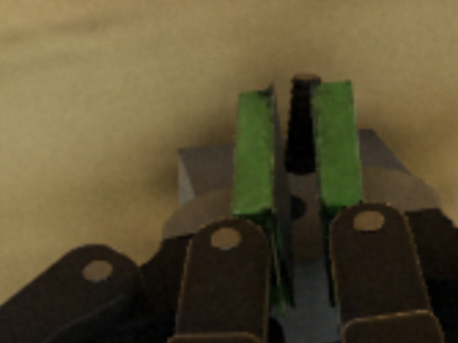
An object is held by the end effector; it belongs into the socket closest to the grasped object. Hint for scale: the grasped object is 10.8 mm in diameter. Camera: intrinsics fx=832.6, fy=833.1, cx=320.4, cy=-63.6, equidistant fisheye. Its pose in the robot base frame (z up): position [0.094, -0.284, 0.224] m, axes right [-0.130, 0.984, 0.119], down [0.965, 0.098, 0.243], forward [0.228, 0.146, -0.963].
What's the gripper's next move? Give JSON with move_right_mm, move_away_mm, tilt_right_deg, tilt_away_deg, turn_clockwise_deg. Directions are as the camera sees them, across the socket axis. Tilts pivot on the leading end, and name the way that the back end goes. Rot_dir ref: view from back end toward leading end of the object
{"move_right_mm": -4.2, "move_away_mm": 7.5, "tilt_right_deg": -2, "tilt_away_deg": -7, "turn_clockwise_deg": 0}

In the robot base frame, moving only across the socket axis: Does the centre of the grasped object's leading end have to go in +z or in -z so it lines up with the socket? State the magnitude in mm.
-z, 8 mm

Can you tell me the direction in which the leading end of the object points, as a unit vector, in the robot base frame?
[0.99, 0.03, 0.12]
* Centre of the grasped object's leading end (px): [299, 170]
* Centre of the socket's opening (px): [277, 207]
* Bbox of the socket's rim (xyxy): [247, 191, 306, 223]
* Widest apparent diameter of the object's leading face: 47 px
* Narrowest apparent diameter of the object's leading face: 18 px
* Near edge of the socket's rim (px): [276, 223]
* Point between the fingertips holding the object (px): [298, 130]
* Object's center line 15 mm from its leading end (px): [304, 98]
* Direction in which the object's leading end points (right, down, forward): [-0.08, 0.99, 0.11]
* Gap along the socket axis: 14 mm
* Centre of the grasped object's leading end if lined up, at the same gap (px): [278, 151]
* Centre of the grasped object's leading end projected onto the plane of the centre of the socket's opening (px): [296, 227]
